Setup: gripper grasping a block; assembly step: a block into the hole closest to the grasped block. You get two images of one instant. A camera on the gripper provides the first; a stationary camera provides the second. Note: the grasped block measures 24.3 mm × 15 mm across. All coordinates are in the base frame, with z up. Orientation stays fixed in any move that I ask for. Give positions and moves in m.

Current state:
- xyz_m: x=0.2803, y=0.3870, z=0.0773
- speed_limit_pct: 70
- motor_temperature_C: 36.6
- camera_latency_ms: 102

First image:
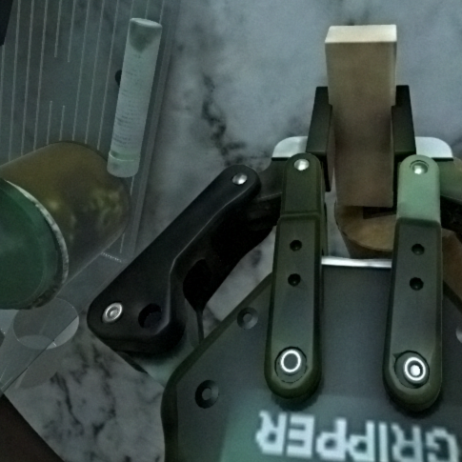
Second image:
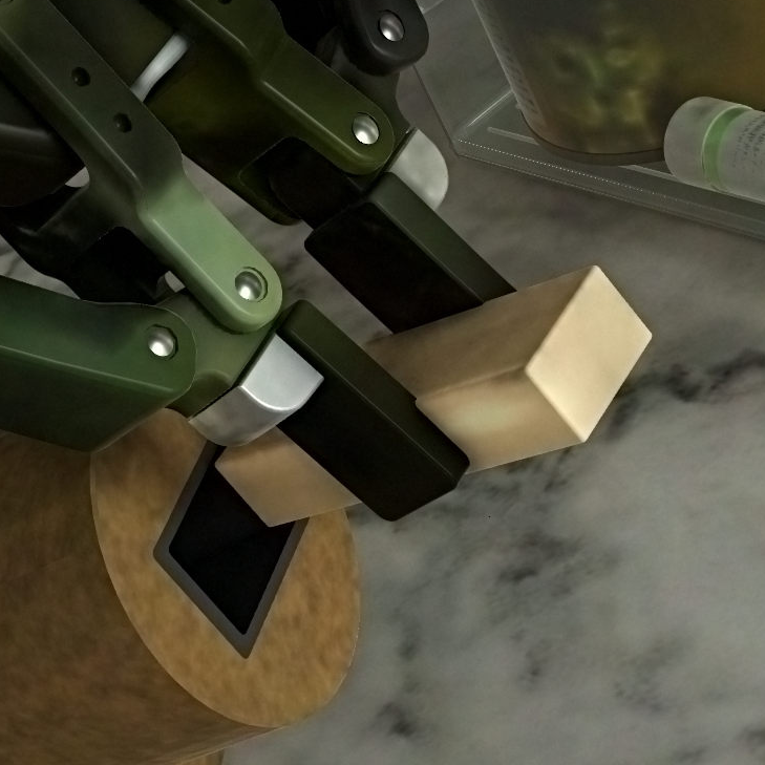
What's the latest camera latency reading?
102 ms
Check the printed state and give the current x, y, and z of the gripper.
x=0.2803, y=0.3870, z=0.0773
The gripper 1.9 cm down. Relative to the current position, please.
x=0.0000, y=0.0000, z=-0.0190
